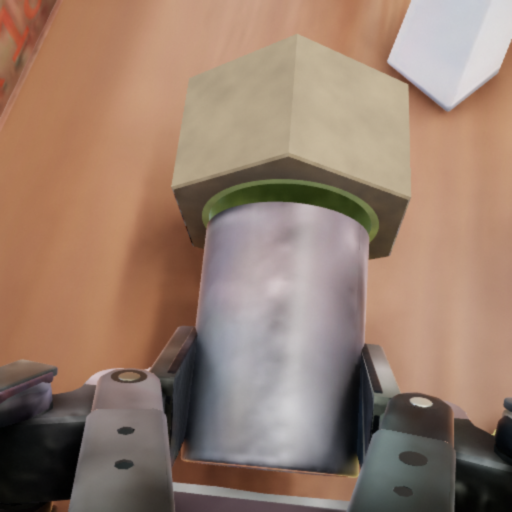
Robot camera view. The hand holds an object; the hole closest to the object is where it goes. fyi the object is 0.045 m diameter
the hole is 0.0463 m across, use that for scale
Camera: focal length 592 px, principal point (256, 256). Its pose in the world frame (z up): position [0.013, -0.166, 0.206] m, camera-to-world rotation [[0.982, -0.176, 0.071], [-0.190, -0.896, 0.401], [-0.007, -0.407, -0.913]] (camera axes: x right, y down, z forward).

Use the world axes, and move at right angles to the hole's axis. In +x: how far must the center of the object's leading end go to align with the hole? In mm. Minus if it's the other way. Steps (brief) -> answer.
Move right ≈ 0.4 mm, along [0.96, -0.27, 0.01]
Move away from the camera ≈ 3.4 mm, along [0.01, 0.00, -1.00]
x: 0.4 × 0.96 + 3.4 × 0.01 = 0.4 mm
Answer: 0.4
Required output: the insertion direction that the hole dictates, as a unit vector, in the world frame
[0.27, 0.96, 0.00]
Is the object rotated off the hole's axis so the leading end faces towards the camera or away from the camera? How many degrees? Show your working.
Leading end at (287, 237)
50 mm back along its center line: (272, 422)
If it were straight, that would be at (274, 420)
The difference has a component of 1.8 px away from the camera
At about 0.62 px/mm, that's 1.8 / 0.62 = 2.9 mm
Its back end leans asin(2.9 / 50) = 3° that way, so its leading end points towards the camera
Answer: 3 degrees towards
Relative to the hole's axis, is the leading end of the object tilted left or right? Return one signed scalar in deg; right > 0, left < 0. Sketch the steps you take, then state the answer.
Leading end at (287, 237)
50 mm back along its center line: (272, 422)
If it were straight, that would be at (274, 420)
The difference has a component of 2.0 px left
At about 4.06 px/mm, that's 2.0 / 4.06 = 0.5 mm
Its back end leans asin(0.5 / 50) = 1° that way, so its leading end points right
Answer: 1
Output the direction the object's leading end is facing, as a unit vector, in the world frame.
[0.28, 0.96, 0.06]
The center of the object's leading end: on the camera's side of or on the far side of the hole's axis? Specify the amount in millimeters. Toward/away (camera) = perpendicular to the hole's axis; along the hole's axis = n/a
3.4 mm to the camera's side
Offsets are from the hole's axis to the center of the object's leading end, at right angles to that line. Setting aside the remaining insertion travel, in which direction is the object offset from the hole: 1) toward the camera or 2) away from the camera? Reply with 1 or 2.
1
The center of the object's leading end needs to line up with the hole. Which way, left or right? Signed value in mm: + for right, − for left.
0.4
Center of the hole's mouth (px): (289, 225)
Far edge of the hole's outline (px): (287, 258)
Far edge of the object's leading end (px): (285, 264)
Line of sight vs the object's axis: 67 degrees
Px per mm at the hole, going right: 3.5
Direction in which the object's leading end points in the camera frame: [0.09, -0.93, 0.35]
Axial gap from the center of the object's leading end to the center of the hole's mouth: 5.3 mm
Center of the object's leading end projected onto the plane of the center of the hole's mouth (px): (288, 220)
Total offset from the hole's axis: 3.4 mm
